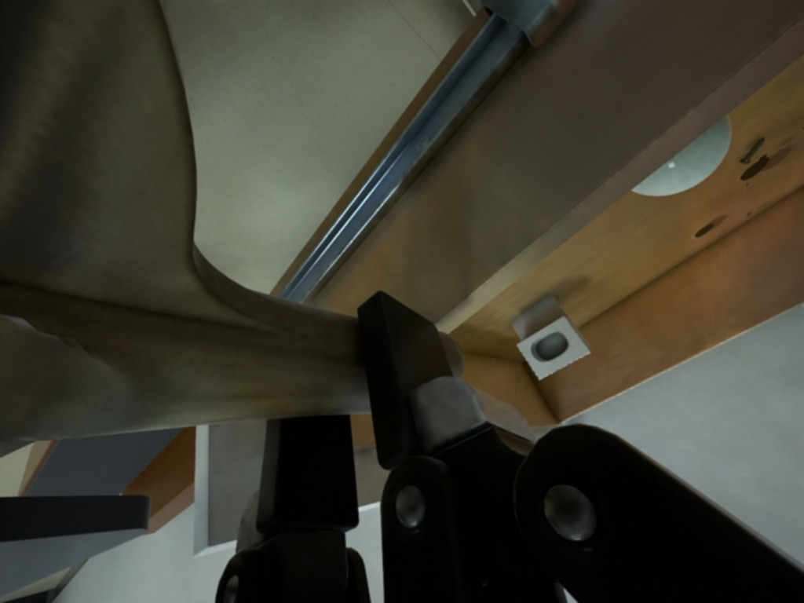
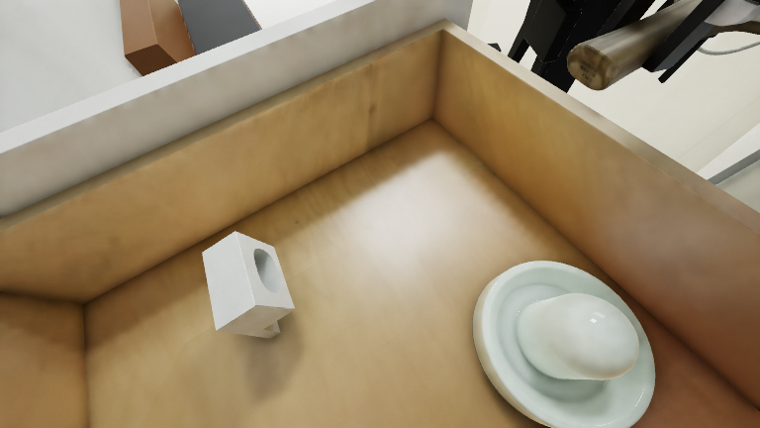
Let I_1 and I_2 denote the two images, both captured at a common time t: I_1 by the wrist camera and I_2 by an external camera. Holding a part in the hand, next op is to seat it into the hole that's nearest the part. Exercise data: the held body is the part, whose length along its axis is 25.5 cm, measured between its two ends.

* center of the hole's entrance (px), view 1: (548, 346)
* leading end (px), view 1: (422, 372)
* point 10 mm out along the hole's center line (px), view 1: (546, 347)
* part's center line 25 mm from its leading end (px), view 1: (377, 369)
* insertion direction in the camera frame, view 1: [0.56, 0.08, 0.83]
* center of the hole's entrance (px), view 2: (268, 270)
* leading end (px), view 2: (586, 68)
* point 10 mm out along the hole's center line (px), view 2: (280, 262)
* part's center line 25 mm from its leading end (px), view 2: (623, 51)
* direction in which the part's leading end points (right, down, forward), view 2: [-0.90, 0.43, -0.02]
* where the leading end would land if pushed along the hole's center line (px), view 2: (266, 272)
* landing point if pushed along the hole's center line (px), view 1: (552, 347)
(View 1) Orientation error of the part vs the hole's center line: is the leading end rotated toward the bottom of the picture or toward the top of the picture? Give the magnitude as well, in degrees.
7.7° down
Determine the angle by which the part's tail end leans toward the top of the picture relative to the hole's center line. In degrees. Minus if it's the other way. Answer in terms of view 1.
7.7
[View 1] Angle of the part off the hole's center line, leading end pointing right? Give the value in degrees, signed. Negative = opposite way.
-0.6
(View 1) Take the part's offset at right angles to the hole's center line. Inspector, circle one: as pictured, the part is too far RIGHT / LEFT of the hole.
Right
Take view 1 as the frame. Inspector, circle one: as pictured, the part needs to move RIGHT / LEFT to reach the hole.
Left
